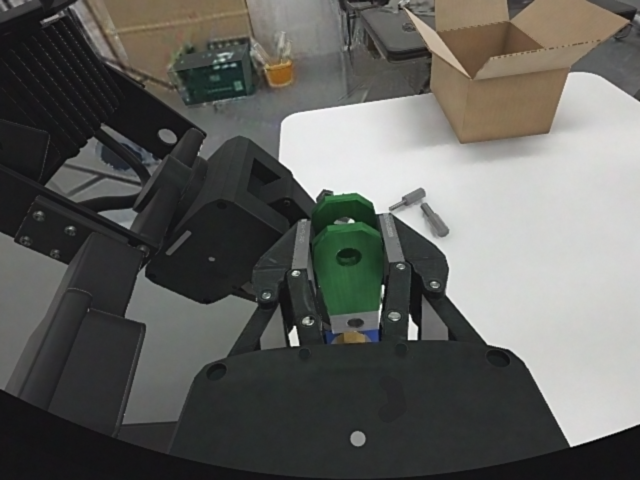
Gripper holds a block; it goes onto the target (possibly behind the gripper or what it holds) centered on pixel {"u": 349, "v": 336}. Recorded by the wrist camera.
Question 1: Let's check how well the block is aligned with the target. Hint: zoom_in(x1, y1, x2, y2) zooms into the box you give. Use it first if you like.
zoom_in(290, 280, 390, 380)
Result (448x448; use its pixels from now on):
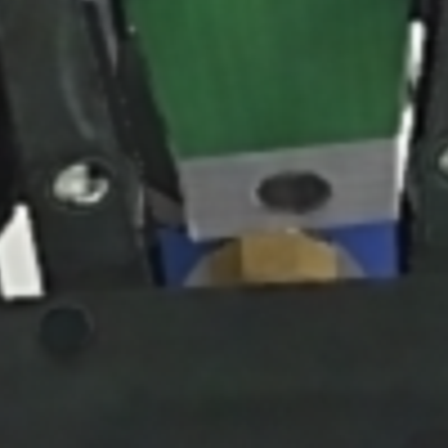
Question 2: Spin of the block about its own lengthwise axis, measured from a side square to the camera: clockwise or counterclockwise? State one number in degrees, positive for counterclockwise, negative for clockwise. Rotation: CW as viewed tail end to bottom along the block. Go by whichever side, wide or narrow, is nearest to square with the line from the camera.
1
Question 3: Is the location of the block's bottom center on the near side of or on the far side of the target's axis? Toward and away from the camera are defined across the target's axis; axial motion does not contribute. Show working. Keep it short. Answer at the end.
Bottom at (287, 166), target at (268, 253)
Gap along the axis ≈ 26.1 mm
Pushed straight on, it lands at (300, 272)
Its miss has a component of 22.6 px to the near side
Scale that way ≈ 6.43 px/mm
Offset = 22.6 / 6.43 = 3.5 mm
Answer: Near side
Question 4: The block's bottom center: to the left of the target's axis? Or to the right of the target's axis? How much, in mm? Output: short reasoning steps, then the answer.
Bottom at (287, 166), target at (268, 253)
Gap along the axis ≈ 26.1 mm
Pushed straight on, it lands at (300, 272)
Its miss has a component of 29.2 px right
Scale that way ≈ 7.21 px/mm
Offset = 29.2 / 7.21 = 4.0 mm
Answer: Right, 4.0 mm
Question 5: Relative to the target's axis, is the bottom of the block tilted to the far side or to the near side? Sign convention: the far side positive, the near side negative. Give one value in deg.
1
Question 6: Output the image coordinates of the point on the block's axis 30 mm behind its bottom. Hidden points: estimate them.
(272, 20)
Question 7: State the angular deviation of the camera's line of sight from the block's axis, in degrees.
33°
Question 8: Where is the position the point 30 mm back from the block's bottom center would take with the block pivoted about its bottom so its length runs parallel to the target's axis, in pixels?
(270, 19)
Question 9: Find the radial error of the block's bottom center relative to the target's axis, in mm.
5.4 mm
